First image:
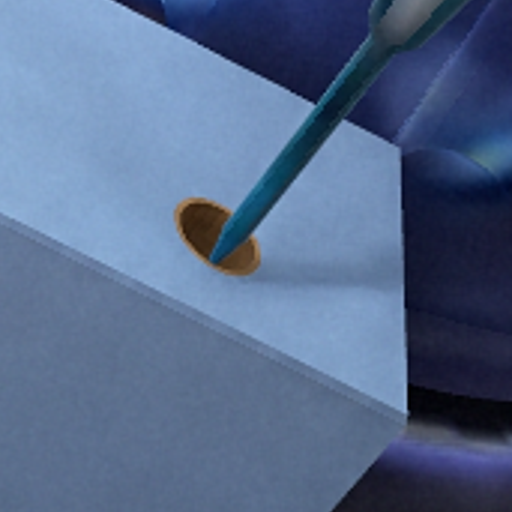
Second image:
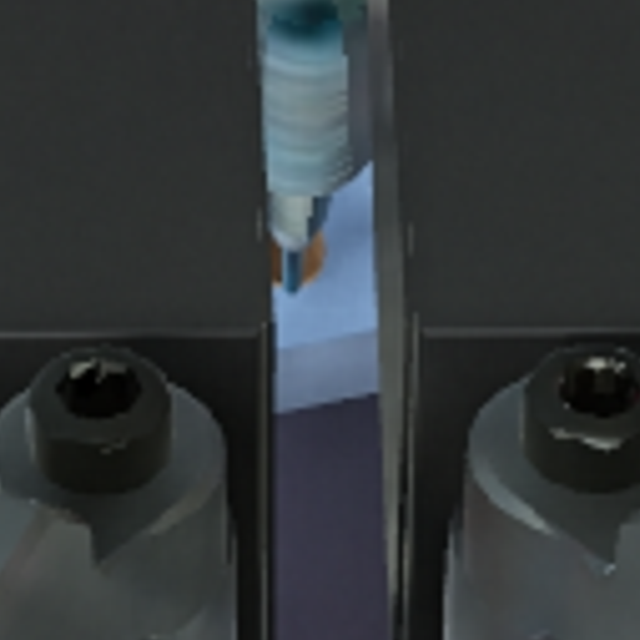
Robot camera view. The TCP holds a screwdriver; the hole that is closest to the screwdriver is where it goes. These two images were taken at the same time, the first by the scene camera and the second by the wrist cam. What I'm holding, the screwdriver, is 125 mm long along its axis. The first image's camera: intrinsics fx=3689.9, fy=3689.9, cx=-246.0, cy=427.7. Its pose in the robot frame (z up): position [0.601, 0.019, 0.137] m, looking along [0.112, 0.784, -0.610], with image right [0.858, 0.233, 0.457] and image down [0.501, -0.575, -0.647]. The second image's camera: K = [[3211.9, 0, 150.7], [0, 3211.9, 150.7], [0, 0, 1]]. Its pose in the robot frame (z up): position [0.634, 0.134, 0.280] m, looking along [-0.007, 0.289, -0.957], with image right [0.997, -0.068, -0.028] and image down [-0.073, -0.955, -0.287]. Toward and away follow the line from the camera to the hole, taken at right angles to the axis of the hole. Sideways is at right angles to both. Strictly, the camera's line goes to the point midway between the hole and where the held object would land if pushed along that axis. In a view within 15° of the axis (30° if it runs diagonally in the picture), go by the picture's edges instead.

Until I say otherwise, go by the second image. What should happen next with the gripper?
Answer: Move the screwdriver 4 mm toward the top of the picture. Then slide it straight in.
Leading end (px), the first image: [213, 261]
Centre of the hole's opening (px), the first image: [217, 236]
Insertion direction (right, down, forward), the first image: [-0.46, 0.65, 0.61]
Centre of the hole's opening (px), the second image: [289, 250]
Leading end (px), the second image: [291, 291]
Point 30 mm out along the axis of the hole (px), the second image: [294, 144]
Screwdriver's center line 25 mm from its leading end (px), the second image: [293, 201]
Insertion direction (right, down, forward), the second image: [0.03, 0.29, 0.96]
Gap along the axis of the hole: 1 mm
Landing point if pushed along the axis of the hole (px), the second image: [291, 293]
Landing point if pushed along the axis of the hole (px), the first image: [207, 269]
